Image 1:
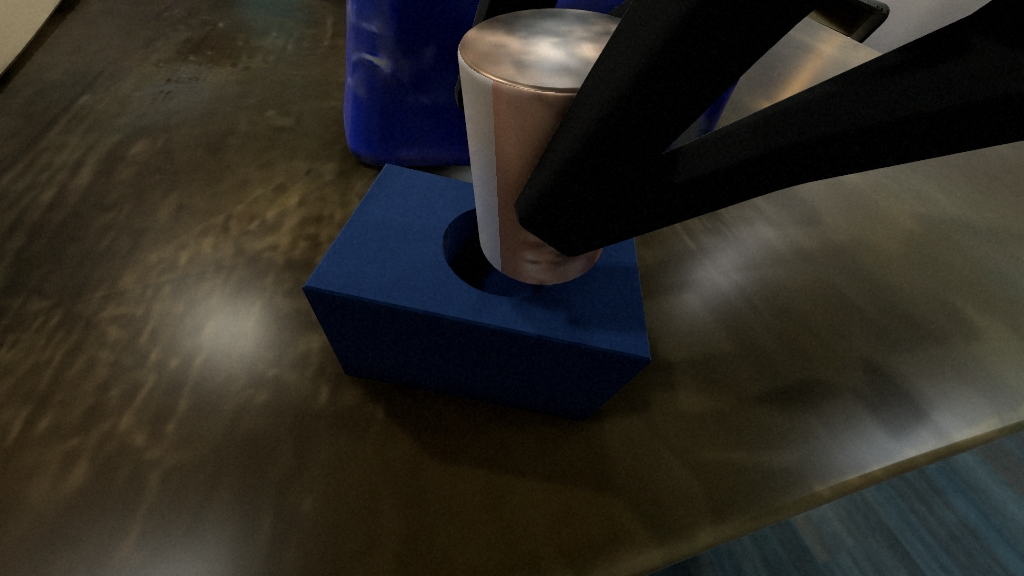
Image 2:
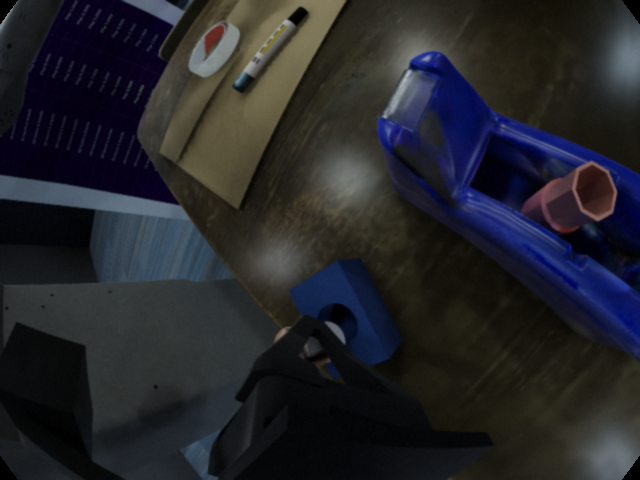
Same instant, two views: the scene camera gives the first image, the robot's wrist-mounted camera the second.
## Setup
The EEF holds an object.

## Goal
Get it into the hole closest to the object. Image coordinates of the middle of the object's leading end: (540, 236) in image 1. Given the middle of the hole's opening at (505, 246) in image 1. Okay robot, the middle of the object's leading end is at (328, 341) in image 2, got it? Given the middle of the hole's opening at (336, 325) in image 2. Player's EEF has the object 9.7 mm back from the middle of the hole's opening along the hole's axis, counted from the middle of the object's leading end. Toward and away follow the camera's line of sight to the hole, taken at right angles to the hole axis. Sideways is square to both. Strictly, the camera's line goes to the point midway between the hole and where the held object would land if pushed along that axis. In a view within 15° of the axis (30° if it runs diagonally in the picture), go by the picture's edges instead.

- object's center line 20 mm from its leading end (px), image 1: (548, 152)
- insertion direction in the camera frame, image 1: [-0.17, 0.61, 0.78]
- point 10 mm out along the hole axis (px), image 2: (329, 329)
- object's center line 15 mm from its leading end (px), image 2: (313, 345)
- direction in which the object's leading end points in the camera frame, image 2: [0.61, 0.14, 0.78]
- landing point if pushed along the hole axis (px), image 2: (335, 336)
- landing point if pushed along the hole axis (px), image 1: (530, 266)
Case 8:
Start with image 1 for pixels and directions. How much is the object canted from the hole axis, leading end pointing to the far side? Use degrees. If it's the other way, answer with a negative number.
5
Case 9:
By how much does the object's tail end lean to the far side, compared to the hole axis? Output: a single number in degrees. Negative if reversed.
-5
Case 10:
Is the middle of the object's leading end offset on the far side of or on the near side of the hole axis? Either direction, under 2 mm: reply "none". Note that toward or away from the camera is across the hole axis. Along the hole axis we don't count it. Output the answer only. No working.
near side
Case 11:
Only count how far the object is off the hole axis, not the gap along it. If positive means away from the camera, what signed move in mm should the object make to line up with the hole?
+4.2 mm
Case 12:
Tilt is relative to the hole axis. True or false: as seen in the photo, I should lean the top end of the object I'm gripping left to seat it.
False
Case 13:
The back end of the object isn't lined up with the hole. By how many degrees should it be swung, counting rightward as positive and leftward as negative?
+9°
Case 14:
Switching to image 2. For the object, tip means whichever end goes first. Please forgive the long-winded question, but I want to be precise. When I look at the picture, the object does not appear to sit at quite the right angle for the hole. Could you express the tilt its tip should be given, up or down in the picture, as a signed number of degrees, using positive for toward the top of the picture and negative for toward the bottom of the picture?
+10°
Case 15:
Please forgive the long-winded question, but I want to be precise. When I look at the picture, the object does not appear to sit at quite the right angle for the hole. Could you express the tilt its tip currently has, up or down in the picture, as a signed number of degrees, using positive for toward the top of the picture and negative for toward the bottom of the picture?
-10°
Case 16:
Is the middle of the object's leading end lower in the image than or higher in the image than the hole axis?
lower
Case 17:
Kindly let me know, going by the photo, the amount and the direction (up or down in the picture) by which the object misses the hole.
Down, 6.4 mm
